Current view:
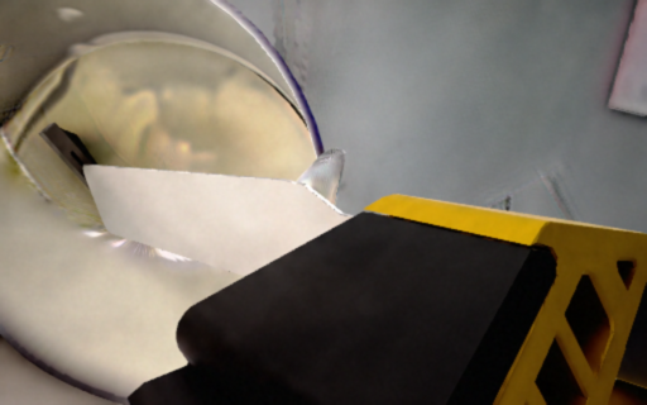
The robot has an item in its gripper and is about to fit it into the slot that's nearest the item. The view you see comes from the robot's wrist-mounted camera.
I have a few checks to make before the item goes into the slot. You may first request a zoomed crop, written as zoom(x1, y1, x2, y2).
zoom(20, 100, 200, 280)
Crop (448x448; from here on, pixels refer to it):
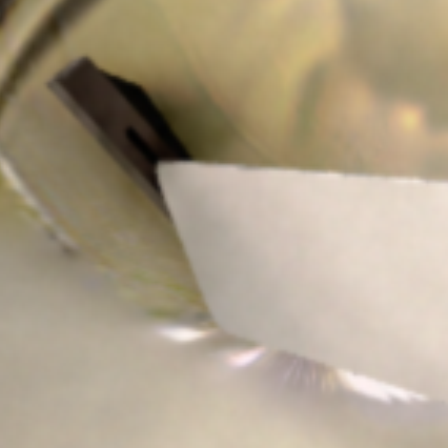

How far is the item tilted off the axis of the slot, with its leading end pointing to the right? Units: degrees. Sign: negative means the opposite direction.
-4

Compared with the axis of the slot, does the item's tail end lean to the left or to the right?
right

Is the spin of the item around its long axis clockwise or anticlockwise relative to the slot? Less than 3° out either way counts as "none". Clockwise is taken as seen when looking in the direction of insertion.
clockwise

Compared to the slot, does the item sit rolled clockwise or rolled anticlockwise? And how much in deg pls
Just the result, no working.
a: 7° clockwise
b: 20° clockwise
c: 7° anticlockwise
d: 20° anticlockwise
b

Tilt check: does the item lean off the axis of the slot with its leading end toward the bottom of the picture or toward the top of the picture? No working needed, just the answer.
up

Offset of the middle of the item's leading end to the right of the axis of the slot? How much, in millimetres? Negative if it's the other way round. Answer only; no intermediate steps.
-2.3

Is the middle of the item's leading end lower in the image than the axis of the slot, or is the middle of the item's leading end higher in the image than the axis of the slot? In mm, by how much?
lower, 9.4 mm

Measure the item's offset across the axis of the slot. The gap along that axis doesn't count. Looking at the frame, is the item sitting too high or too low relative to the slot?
Too low
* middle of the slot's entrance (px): (190, 200)
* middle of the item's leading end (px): (185, 244)
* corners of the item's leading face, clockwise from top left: (154, 173), (159, 172), (214, 314), (210, 316)
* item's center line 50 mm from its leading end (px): (261, 261)
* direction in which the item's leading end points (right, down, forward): [-0.55, -0.07, 0.83]

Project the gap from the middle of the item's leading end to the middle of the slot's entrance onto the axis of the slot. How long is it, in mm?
Unclear when looking along the axis: probably 0 to 29 mm. A side view would help.
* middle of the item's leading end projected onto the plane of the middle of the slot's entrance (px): (180, 244)
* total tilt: 4°
